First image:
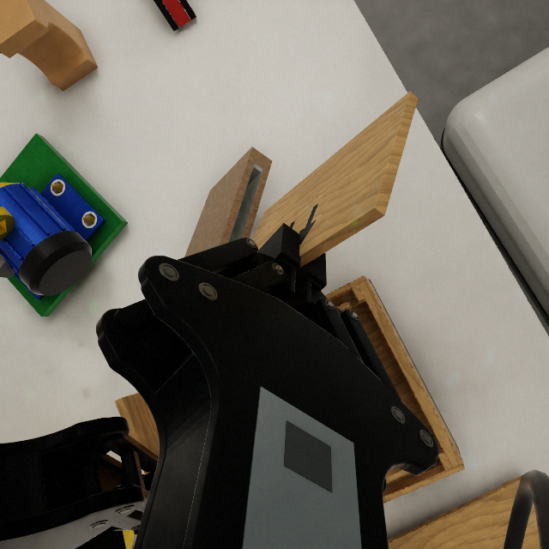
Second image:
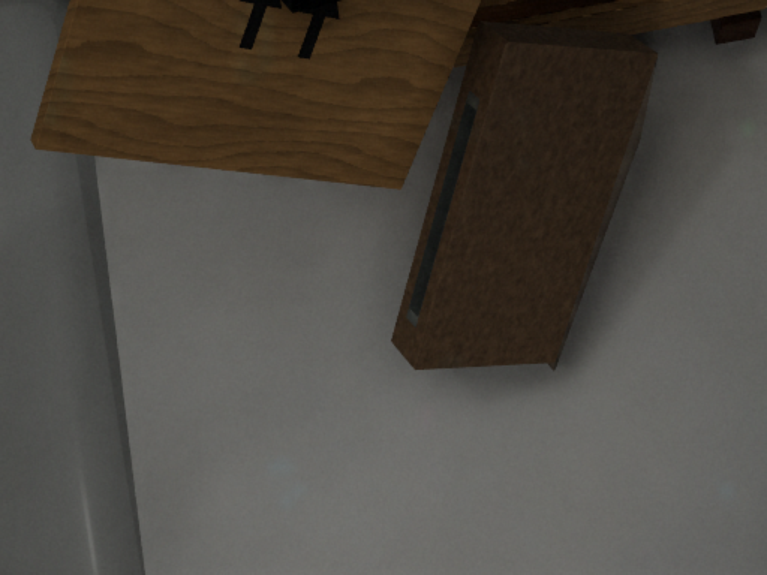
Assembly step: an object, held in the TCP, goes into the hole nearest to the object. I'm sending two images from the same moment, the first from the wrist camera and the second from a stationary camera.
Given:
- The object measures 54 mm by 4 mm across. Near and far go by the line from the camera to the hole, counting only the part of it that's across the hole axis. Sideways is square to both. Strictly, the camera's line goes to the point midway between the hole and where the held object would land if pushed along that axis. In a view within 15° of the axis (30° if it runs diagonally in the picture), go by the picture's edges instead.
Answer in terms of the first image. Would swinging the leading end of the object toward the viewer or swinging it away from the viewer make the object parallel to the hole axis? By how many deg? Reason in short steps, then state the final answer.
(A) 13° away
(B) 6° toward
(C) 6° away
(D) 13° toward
If it were straight, the object would be seen about 44° from end-on
It's seen about 38° from end-on
Its rear end leans 44 - 38 = 6° toward the viewer, so its leading end points away from the viewer
Final answer: B
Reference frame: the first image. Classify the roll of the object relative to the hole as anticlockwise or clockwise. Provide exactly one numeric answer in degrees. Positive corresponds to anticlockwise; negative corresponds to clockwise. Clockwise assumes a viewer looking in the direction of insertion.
-5
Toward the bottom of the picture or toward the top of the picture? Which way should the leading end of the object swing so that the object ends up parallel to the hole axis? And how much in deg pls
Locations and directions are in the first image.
Down, 1°
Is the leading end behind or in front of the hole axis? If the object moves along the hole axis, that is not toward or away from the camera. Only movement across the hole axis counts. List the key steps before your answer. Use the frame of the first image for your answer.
The first image: leading end at (248, 258), hole at (244, 208)
The second image: leading end at (440, 85), hole at (441, 213)
Let g be the gap along the axis, d the offset away from the first image's camera, and s the offset downward in the first image
s ≈ 17.5 mm
In the first image it looks -13.2 mm out along the axis: 0.73 g + 0.68 d - 0.03 s = -13.2
In the second image it looks -29.1 mm across the axis (down is positive): 0.63 d - 0.78 s = -29.1
Solving: g = 5.5 mm, d = -24.5 mm
Final answer: In front
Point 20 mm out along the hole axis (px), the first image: (269, 185)
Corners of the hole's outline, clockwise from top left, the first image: (253, 166), (261, 172), (235, 256), (226, 250)
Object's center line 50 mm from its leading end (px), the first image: (318, 206)
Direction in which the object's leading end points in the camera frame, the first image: [-0.53, 0.34, 0.77]
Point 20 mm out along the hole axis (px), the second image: (367, 212)
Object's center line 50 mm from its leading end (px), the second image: (246, 54)
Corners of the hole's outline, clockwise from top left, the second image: (466, 102), (476, 110), (418, 317), (409, 307)
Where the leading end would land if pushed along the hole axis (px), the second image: (461, 86)
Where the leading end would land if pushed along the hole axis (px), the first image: (240, 264)
